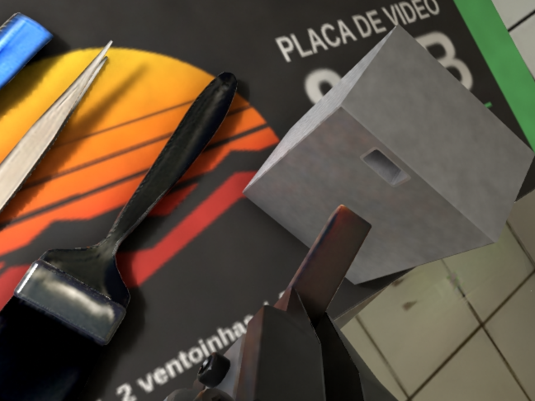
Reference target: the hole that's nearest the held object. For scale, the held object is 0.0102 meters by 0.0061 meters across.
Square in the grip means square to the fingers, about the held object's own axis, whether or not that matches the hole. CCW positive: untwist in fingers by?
-8°
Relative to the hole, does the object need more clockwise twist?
Yes.
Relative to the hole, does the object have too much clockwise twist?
No.
